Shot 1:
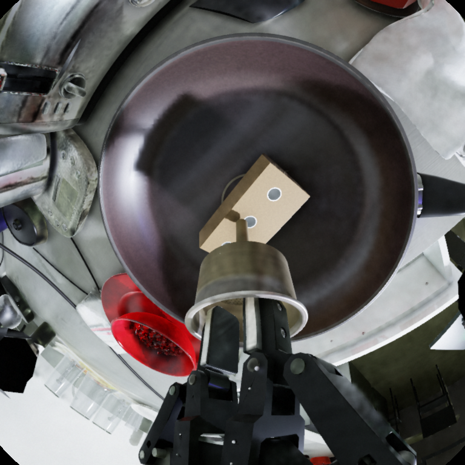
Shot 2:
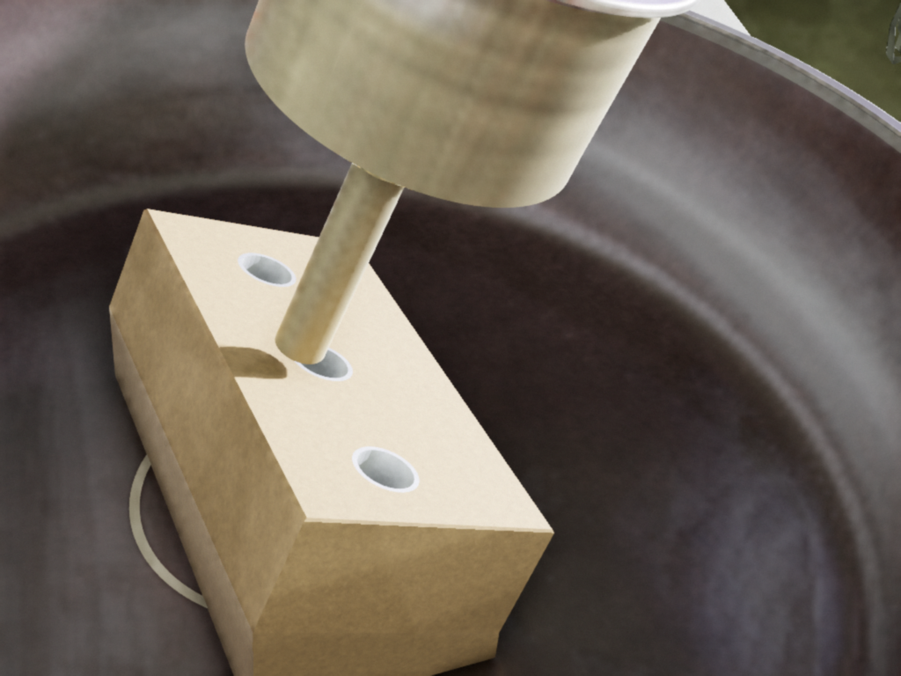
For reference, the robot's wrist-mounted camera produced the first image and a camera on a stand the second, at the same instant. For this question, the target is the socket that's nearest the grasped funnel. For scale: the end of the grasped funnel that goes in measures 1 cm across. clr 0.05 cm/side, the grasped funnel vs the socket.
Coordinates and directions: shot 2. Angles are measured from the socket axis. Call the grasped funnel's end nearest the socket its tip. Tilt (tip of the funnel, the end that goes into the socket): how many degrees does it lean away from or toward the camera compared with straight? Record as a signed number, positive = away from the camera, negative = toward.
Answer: 8°
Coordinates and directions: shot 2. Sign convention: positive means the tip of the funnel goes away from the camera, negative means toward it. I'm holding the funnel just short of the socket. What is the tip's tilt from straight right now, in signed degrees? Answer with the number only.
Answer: 8
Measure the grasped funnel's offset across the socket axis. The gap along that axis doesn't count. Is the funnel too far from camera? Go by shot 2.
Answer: No
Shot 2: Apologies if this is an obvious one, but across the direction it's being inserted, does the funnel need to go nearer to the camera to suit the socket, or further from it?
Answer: further
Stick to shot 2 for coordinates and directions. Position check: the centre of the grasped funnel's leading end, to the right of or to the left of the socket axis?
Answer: left
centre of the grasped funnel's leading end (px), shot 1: (241, 223)
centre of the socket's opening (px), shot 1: (249, 222)
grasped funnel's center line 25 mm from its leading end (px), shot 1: (242, 242)
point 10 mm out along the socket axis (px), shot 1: (252, 228)
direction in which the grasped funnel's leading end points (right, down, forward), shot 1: [0.00, -0.63, 0.78]
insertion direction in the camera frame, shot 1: [-0.13, -0.57, 0.81]
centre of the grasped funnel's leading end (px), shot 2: (300, 346)
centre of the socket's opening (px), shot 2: (321, 361)
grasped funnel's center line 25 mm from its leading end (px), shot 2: (346, 243)
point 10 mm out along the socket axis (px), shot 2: (340, 319)
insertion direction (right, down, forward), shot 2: [-0.39, 0.82, 0.42]
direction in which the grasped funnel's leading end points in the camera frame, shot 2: [-0.39, 0.74, 0.55]
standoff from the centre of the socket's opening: 4.8 mm
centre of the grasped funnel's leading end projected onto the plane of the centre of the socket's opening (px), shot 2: (291, 366)
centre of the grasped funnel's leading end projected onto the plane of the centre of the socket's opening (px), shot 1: (240, 220)
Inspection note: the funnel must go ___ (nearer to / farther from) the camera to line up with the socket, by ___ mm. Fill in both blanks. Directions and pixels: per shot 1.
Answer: Farther from, 4.7 mm
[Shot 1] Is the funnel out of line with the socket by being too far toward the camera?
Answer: Yes
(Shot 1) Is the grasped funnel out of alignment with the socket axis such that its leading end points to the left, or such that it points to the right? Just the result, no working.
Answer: right
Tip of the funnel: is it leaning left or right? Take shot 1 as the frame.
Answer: Right.
